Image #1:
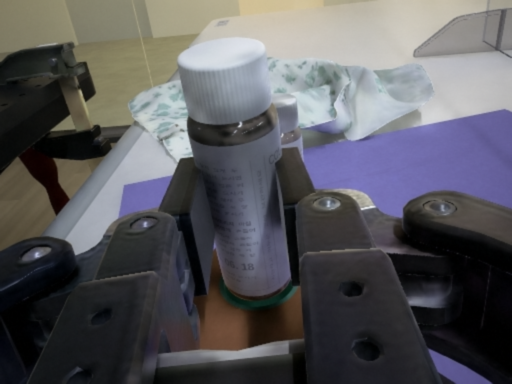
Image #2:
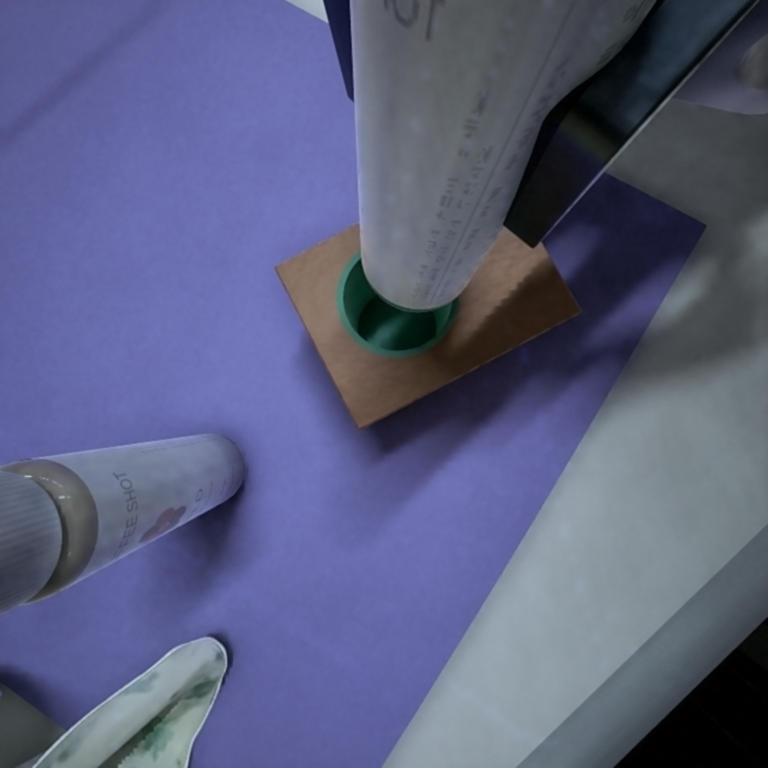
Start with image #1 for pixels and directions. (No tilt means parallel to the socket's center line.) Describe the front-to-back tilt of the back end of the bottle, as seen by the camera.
Leaning toward the camera

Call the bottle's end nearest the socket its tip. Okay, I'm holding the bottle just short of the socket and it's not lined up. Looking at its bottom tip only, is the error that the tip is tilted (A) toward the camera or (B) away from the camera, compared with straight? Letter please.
B

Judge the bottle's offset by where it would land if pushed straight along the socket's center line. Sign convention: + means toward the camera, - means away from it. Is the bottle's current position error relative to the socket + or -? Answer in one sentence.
The error is +.

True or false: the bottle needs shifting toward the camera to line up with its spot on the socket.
False

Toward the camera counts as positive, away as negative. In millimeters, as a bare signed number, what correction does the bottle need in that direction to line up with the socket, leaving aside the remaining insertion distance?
-6.3
